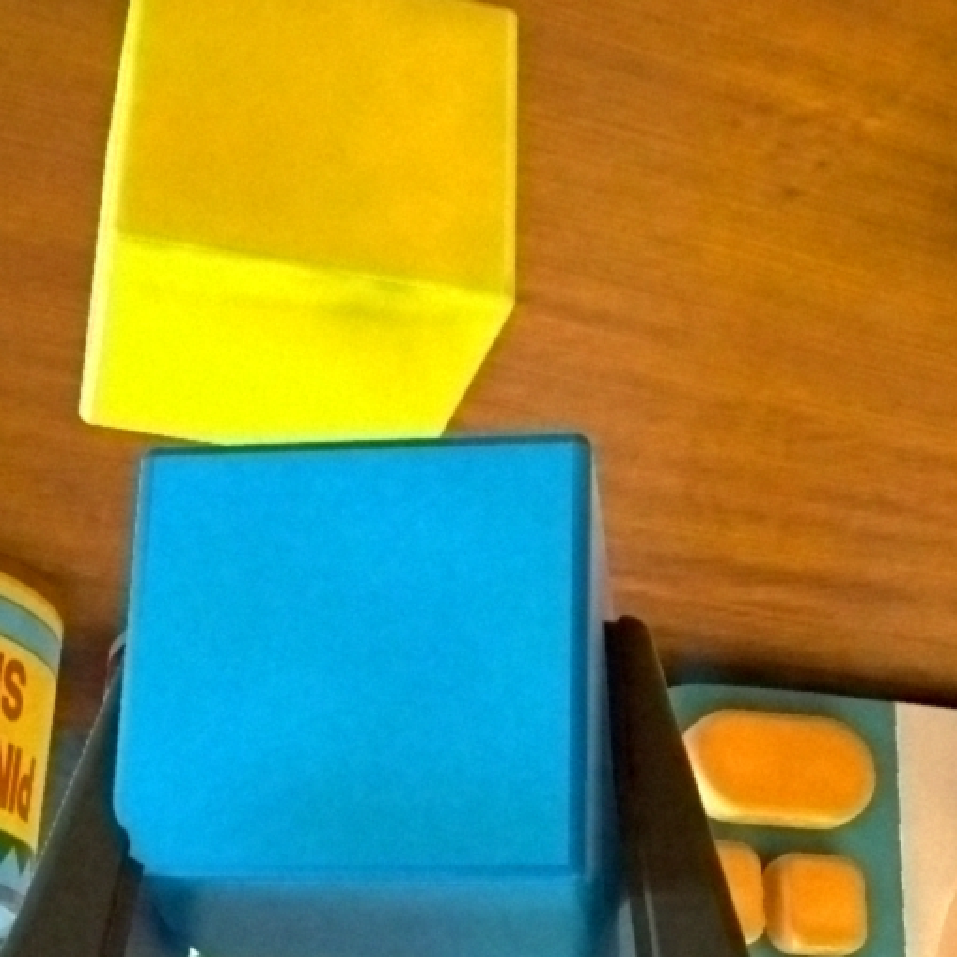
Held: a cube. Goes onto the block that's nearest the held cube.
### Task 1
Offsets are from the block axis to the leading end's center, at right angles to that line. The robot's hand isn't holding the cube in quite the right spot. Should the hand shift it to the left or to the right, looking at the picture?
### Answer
It should shift it to the left.

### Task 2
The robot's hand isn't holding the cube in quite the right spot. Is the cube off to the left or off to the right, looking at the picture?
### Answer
It's off to the right.

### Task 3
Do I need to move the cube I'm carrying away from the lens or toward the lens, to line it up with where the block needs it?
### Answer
I need to move it away from the lens.

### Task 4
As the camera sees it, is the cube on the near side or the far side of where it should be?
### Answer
the near side

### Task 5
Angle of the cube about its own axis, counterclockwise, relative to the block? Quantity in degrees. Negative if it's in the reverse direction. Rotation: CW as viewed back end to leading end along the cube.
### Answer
22

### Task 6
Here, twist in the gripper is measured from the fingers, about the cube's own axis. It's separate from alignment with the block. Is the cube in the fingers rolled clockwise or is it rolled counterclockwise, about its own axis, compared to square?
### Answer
counterclockwise

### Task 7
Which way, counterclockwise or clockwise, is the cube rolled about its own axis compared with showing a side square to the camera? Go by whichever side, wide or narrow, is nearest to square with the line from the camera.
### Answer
counterclockwise

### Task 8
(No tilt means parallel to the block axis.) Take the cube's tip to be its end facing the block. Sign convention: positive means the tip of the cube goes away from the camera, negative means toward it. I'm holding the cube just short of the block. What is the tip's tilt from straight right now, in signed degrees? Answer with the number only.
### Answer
-2

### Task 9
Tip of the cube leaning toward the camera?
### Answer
Yes
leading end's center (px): (396, 526)
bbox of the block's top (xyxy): [74, 233, 518, 480]
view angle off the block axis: 59°
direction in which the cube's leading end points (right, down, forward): [0.02, -0.93, 0.37]
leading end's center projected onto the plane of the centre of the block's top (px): (406, 306)
